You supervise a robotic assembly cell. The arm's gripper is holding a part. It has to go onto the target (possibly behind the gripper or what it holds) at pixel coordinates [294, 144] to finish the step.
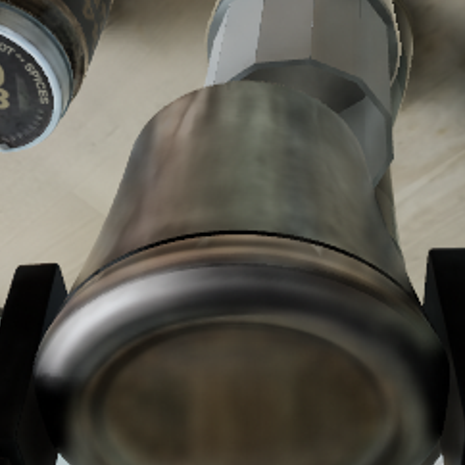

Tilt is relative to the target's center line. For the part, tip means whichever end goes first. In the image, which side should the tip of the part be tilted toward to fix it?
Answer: Right

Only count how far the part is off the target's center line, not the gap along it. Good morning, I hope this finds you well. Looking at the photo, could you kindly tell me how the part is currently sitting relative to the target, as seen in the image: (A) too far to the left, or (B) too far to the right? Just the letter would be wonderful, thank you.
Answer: A

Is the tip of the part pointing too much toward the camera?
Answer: No

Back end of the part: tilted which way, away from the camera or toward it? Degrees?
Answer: Toward the camera, 2°
